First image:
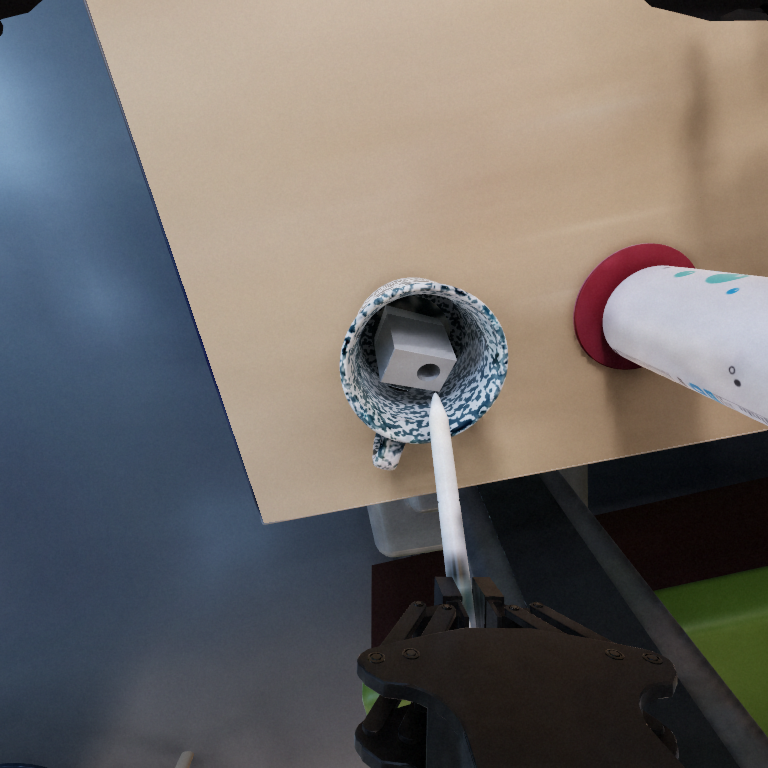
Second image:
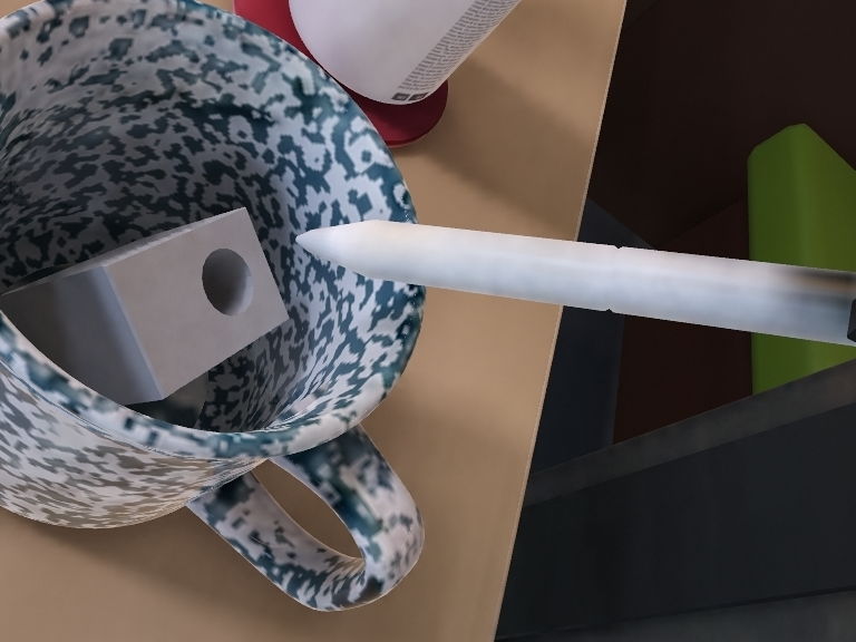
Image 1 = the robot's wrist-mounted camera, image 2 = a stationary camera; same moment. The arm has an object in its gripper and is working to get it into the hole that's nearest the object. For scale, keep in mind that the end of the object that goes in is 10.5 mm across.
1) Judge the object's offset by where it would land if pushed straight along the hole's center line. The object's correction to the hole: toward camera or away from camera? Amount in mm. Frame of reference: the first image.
Away from camera, 6.3 mm.
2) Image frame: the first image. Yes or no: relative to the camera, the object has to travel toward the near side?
No
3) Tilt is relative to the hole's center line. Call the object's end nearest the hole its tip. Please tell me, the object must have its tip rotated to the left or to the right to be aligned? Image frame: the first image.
To the left.
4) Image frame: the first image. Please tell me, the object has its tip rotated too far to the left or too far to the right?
Too far to the right.
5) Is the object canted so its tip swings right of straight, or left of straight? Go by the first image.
Right
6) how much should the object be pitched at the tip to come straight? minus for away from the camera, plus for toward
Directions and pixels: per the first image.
-18°
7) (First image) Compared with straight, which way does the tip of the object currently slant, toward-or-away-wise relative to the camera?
Toward the camera
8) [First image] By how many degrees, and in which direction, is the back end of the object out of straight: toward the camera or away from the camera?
18°, away from the camera
